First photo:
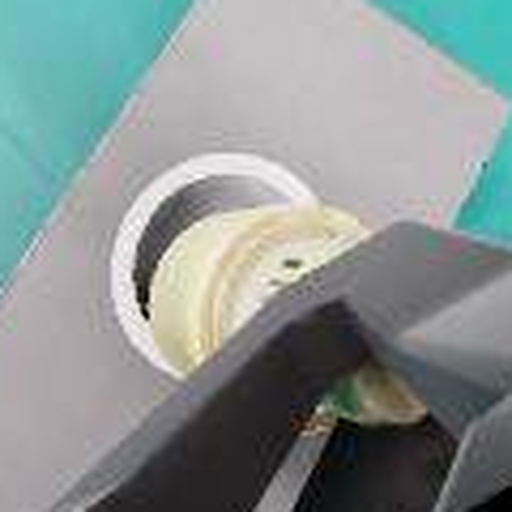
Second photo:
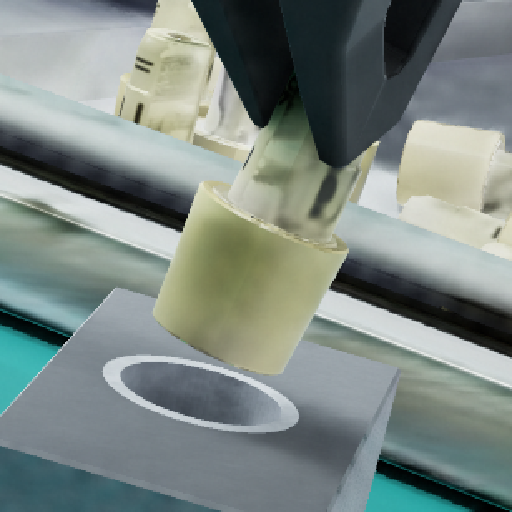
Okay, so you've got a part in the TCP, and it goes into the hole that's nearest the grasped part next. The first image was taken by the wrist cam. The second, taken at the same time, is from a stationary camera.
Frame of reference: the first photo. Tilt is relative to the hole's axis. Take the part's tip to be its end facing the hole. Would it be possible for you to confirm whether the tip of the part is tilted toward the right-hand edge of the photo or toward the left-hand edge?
It is tilted toward the left-hand edge.

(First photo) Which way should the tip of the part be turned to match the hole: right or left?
Right

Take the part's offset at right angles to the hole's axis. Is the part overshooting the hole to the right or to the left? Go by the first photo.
left

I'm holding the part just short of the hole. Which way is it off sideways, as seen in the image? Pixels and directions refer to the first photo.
Left.

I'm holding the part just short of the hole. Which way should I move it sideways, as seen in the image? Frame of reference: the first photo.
Right.

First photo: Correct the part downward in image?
No

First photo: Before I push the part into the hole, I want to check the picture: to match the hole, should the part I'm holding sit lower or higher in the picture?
higher
